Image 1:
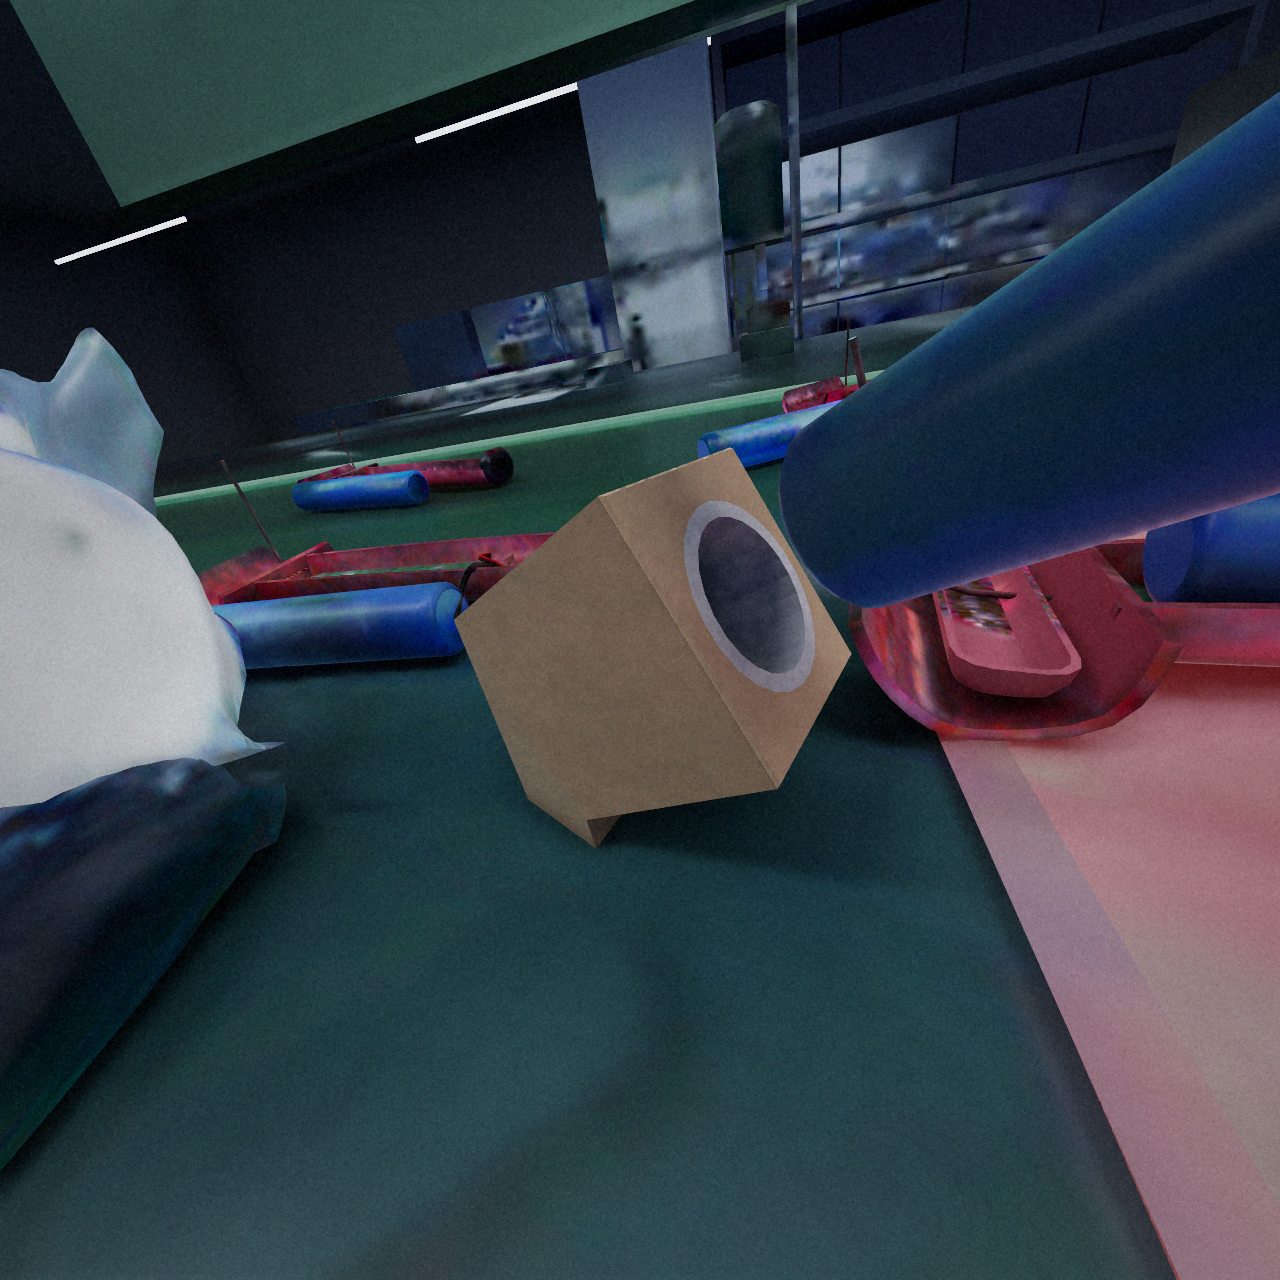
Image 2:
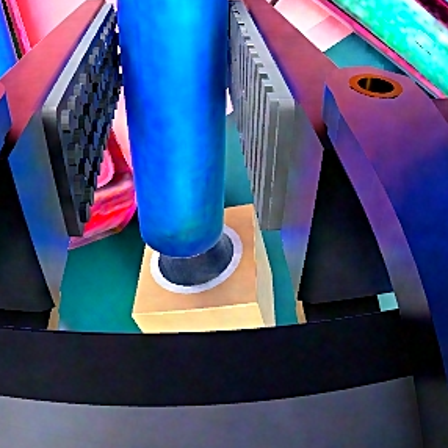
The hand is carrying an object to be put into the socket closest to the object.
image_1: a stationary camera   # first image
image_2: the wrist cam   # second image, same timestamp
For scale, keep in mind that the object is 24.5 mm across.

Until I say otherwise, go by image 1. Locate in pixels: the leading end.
(838, 520)
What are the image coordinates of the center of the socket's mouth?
(756, 592)
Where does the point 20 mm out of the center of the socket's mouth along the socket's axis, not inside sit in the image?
(884, 530)
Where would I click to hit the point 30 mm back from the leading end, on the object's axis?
(1144, 374)
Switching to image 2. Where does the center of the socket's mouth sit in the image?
(195, 255)
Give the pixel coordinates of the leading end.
(182, 231)
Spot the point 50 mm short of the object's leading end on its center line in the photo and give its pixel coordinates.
(174, 79)
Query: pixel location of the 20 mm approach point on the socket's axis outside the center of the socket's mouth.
(177, 212)
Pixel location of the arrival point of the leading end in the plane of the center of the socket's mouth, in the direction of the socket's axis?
(196, 264)
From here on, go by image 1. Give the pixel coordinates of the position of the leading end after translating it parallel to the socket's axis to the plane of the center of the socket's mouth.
(741, 571)
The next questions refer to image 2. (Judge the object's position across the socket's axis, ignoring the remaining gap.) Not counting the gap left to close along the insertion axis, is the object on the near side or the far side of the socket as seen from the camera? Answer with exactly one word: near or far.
near
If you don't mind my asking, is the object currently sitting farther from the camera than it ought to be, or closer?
closer
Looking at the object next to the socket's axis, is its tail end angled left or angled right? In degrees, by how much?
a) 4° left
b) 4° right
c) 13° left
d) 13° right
d
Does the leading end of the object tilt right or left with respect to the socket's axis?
Left
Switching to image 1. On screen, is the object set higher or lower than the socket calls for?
higher
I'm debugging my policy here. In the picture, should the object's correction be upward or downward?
Downward
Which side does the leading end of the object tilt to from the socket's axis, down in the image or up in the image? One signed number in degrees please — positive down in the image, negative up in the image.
-3
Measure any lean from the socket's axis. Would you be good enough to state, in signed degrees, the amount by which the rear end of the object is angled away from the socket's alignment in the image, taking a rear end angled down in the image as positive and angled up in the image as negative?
+3°
